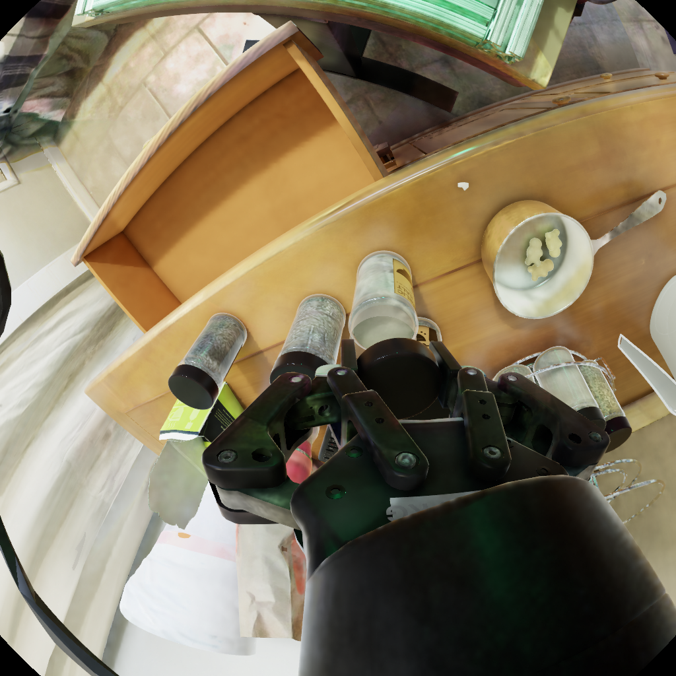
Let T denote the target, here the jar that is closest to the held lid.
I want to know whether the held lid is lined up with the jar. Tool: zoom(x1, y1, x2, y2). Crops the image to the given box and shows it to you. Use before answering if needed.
zoom(310, 270, 470, 430)
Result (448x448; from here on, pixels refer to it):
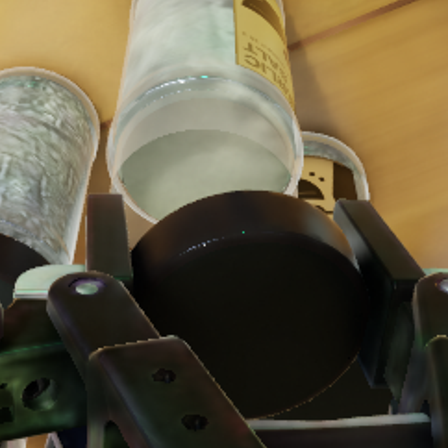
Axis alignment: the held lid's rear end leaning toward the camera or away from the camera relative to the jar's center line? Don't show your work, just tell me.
Toward
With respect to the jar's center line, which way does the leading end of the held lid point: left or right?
Left
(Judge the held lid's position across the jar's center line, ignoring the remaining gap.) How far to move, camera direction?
1.1 mm away from the camera.
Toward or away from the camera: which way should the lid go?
Away from the camera
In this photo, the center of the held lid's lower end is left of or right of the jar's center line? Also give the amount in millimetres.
7.0 mm right
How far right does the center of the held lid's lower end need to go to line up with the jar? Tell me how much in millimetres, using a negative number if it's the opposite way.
-7.0
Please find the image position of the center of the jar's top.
x=204, y=169
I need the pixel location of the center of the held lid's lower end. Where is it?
x=237, y=291
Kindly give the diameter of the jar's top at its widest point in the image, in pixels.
167
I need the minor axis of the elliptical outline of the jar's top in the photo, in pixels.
133
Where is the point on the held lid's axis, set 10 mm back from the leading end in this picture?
x=246, y=326
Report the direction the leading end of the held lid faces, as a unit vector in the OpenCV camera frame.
[0.00, -0.54, 0.84]
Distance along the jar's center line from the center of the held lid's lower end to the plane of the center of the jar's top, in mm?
38.5 mm
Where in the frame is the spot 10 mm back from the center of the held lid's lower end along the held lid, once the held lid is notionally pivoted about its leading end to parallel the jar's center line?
x=237, y=331
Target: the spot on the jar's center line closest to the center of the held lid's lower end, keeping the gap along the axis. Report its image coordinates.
x=200, y=294
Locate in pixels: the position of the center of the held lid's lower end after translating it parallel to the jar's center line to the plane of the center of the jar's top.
x=236, y=165
